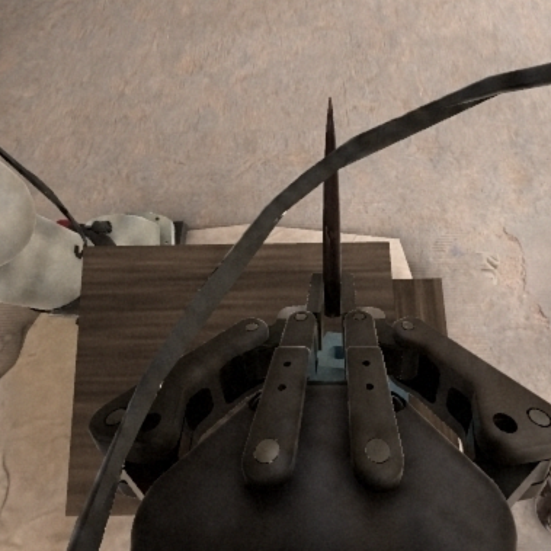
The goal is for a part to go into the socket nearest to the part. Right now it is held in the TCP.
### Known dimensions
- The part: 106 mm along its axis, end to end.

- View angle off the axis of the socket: 61°
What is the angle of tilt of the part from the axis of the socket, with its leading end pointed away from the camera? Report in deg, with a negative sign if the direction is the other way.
17
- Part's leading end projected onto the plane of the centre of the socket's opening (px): (333, 356)
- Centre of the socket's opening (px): (340, 352)
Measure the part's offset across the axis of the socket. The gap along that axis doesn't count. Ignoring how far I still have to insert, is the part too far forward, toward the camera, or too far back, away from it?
It's too far forward.
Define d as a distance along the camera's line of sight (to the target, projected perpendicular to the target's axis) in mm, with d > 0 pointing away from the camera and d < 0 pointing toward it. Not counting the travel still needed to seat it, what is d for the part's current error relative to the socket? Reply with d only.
-5.1
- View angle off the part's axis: 50°
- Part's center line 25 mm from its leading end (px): (332, 273)
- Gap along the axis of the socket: 26.9 mm
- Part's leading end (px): (332, 312)
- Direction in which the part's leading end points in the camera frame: [0.01, 0.88, 0.47]
